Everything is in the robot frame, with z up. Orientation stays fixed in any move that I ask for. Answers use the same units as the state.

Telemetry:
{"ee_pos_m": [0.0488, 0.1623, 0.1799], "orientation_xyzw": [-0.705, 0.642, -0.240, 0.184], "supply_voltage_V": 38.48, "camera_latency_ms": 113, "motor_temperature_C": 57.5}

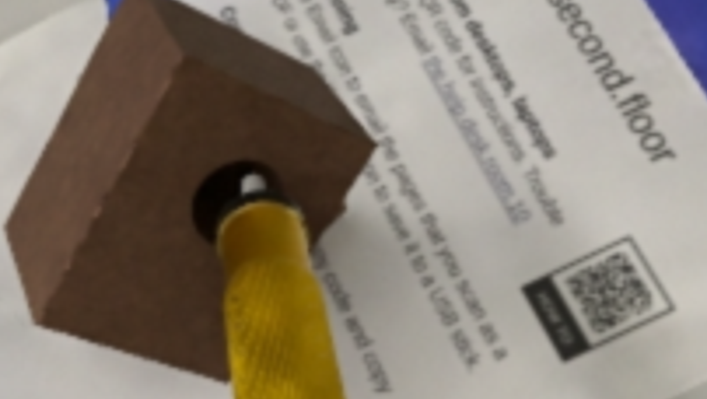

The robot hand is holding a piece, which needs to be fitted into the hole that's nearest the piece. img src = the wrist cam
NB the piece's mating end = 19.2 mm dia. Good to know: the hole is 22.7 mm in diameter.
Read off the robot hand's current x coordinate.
0.0488
